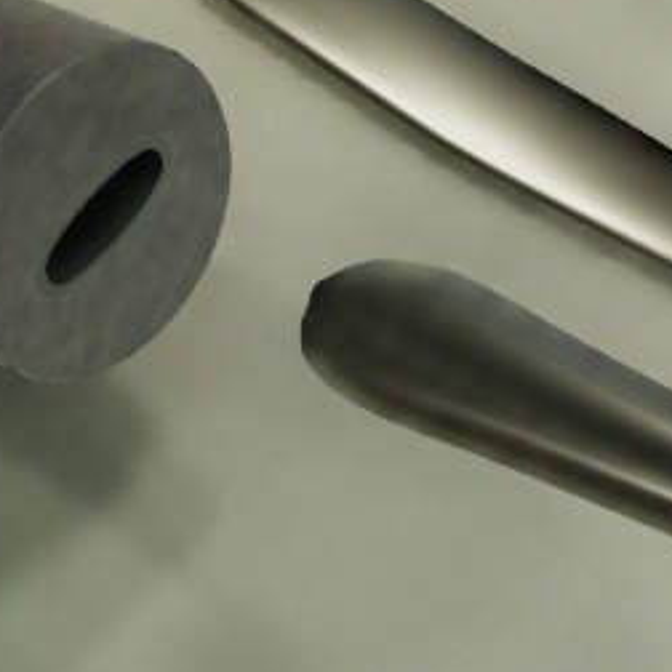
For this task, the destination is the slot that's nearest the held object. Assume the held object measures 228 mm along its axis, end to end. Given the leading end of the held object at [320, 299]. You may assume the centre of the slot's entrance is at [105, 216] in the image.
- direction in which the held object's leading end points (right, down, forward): [-0.61, -0.33, 0.72]
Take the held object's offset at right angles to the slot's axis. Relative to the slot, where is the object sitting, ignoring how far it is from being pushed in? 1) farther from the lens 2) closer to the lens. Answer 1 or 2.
1
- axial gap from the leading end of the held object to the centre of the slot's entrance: 28.0 mm
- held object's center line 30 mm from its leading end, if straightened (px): [563, 412]
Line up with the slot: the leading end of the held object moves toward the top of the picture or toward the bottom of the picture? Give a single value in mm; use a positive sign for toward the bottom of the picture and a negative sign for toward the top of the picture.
+1.9
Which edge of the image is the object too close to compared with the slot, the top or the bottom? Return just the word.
top
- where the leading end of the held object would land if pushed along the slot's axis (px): [136, 212]
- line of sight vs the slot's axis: 46.9 degrees
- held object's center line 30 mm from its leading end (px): [561, 409]
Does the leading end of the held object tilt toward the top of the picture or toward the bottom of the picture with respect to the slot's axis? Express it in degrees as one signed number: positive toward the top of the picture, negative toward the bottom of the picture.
-0.3
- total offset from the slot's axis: 4.7 mm
